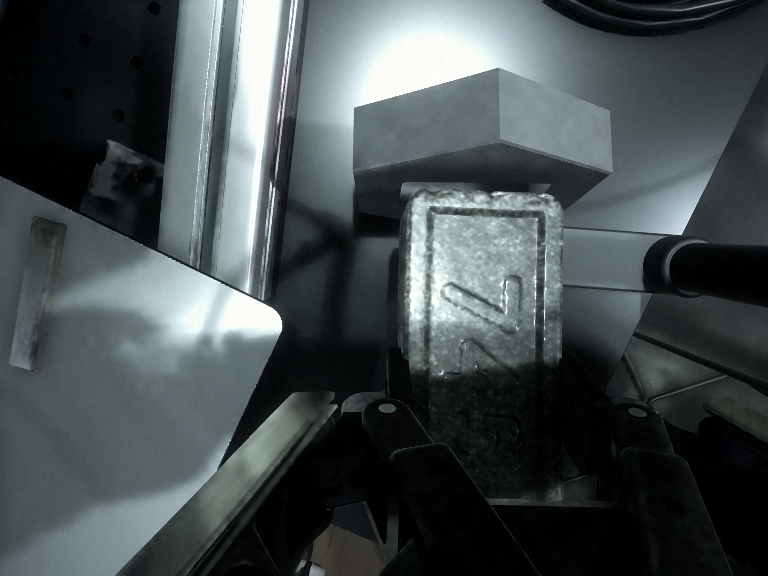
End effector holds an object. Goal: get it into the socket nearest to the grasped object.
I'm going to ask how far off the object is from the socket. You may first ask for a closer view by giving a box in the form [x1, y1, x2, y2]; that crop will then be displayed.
[270, 30, 710, 470]
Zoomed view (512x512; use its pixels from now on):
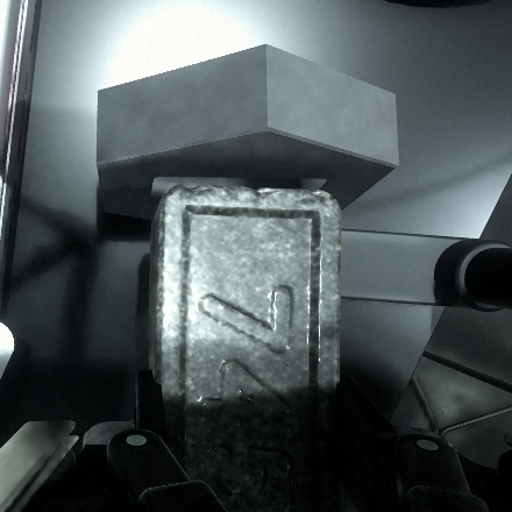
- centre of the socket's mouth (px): (232, 193)
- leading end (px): (239, 194)
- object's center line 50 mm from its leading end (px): (238, 364)
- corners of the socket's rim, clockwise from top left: (151, 176), (330, 178), (302, 207), (148, 205)
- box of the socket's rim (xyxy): [148, 176, 330, 207]
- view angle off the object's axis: 75°
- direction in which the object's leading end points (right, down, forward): [0.02, -1.00, 0.08]
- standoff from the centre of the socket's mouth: 4 mm
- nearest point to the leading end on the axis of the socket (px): (232, 205)
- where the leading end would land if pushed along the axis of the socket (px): (239, 181)
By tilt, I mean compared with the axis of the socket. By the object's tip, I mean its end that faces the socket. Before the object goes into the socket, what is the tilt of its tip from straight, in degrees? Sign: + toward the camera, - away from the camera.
+3°
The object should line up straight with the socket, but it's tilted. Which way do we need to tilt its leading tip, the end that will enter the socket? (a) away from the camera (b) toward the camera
a
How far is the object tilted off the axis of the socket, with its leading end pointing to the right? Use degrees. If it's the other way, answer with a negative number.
1
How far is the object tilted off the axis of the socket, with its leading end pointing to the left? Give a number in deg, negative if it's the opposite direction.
-1
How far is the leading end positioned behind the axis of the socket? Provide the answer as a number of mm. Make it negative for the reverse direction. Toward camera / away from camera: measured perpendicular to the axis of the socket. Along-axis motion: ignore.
-11
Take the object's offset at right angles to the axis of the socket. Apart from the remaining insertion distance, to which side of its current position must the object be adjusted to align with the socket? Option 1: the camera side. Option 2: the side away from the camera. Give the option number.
2
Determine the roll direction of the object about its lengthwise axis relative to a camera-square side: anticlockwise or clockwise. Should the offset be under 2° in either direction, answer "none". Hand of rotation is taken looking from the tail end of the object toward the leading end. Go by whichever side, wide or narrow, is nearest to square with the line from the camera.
clockwise
